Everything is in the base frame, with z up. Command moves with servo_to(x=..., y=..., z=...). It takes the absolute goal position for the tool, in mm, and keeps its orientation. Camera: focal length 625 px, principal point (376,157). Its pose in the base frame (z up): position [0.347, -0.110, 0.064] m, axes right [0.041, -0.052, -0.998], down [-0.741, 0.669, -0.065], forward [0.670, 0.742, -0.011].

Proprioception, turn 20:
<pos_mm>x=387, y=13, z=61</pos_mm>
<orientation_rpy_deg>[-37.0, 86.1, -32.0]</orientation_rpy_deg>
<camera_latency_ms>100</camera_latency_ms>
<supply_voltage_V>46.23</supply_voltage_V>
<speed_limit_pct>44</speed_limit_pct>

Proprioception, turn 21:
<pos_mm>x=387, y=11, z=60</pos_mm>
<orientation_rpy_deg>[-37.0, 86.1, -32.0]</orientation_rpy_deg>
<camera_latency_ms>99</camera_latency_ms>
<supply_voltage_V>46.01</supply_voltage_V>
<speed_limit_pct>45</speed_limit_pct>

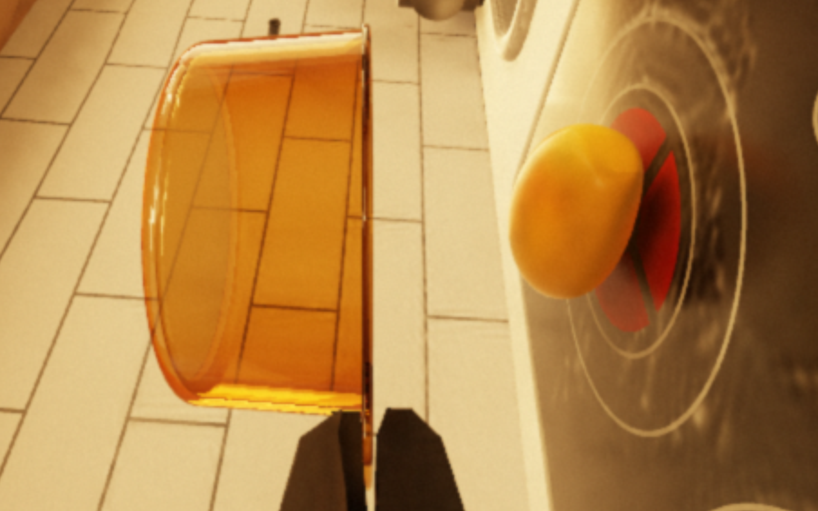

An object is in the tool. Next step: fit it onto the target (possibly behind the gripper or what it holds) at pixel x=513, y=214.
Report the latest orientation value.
[-37.0, 86.1, -32.0]
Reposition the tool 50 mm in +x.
servo_to(x=437, y=11, z=60)
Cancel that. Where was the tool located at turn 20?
x=387, y=13, z=61
